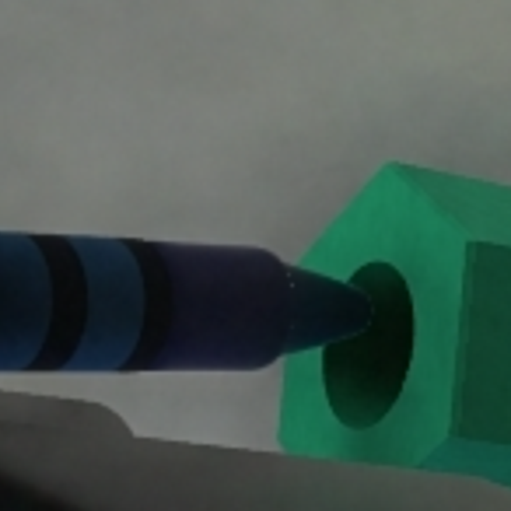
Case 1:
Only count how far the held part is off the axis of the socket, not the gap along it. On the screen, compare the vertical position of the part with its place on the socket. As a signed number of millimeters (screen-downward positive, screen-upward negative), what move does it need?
+2 mm
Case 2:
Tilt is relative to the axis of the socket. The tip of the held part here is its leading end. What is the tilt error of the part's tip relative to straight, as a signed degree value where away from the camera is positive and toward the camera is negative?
+10.7°
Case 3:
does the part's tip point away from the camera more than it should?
yes
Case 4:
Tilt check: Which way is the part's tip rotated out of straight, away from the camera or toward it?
The tip is rotated 10.7° away from the camera.
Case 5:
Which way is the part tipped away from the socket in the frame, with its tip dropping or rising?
rising
